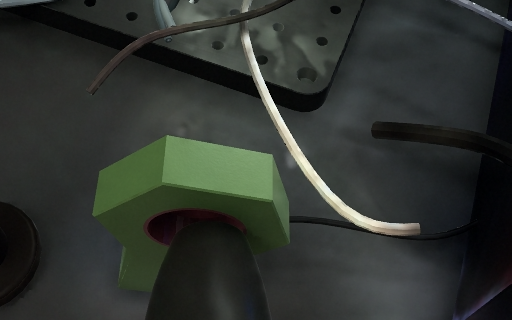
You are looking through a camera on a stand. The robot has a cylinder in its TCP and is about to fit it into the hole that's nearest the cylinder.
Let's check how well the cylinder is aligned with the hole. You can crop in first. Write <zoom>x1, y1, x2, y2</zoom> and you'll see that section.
<zoom>90, 110, 300, 320</zoom>
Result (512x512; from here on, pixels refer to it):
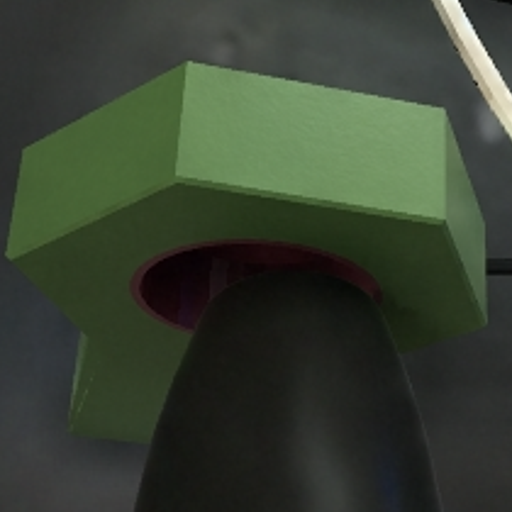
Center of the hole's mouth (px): (256, 295)
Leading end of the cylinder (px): (292, 317)
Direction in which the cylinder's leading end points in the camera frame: [-0.03, -0.74, 0.67]
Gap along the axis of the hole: 4.0 mm
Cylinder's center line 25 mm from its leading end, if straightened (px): (282, 498)
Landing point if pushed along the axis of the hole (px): (294, 291)
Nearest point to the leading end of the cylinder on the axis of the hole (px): (254, 322)
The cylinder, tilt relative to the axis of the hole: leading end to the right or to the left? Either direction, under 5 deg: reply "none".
none
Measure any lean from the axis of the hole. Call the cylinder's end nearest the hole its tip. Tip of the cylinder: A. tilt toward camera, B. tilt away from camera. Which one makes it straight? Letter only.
A
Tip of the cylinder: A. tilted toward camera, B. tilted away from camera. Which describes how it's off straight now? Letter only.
B
